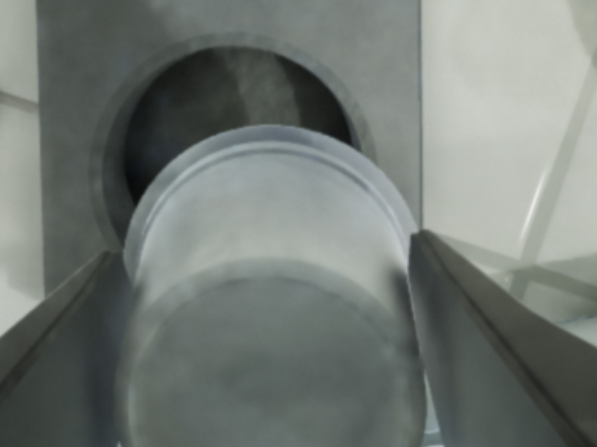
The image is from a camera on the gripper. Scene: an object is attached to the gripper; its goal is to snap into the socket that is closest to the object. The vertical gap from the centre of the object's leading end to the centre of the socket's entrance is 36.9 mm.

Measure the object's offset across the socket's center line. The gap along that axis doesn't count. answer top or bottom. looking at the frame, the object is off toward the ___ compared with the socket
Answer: bottom

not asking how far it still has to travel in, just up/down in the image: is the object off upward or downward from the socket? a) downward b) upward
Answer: a

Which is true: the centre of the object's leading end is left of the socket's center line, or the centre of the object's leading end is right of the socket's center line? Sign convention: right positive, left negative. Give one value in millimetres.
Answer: 8.8

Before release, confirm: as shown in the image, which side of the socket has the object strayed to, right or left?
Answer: Right

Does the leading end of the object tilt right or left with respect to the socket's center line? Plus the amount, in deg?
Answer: Right, 0.4°

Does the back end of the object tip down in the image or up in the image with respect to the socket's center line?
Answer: Down

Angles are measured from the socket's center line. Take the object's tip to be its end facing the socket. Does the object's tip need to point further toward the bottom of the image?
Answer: Yes

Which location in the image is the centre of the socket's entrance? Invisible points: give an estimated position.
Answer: (231,177)

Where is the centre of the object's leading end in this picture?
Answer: (271,271)

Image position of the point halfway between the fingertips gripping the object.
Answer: (261,258)

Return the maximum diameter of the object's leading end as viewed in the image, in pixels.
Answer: 300 px

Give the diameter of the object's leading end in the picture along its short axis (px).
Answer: 284 px

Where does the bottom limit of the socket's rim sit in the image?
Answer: (231,307)

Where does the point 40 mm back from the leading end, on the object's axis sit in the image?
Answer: (267,386)

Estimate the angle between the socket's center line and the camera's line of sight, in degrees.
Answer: 9.7°

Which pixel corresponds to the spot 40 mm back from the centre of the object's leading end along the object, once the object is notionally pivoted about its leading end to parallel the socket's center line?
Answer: (269,356)

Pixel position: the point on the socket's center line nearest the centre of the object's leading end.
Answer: (220,211)

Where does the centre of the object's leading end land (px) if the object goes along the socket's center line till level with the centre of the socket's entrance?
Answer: (272,225)
